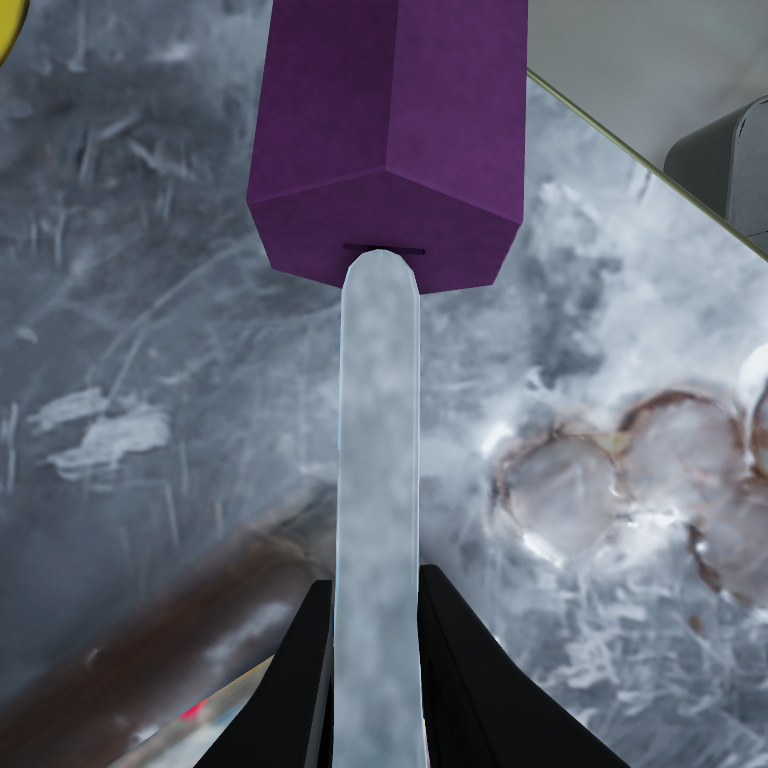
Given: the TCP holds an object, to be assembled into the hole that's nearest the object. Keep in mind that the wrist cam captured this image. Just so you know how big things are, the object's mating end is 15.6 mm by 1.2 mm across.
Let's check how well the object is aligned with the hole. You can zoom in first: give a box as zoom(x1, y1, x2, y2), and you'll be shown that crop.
zoom(250, 210, 640, 600)
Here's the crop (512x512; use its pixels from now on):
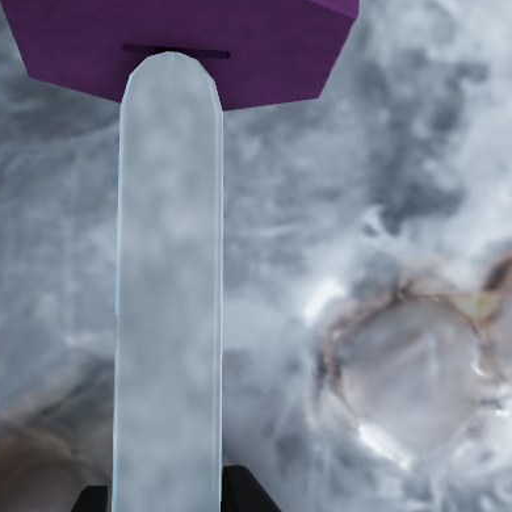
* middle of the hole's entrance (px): (175, 51)
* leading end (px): (172, 53)
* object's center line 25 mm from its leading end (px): (170, 213)
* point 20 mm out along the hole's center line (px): (165, 175)

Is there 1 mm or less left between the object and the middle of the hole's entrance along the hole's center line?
yes
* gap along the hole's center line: 1 mm
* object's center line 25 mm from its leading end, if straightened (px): (160, 211)

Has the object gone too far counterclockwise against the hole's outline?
No

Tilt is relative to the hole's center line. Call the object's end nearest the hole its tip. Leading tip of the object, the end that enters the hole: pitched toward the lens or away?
Toward the lens

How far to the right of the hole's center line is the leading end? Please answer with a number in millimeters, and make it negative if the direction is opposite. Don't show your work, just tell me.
0
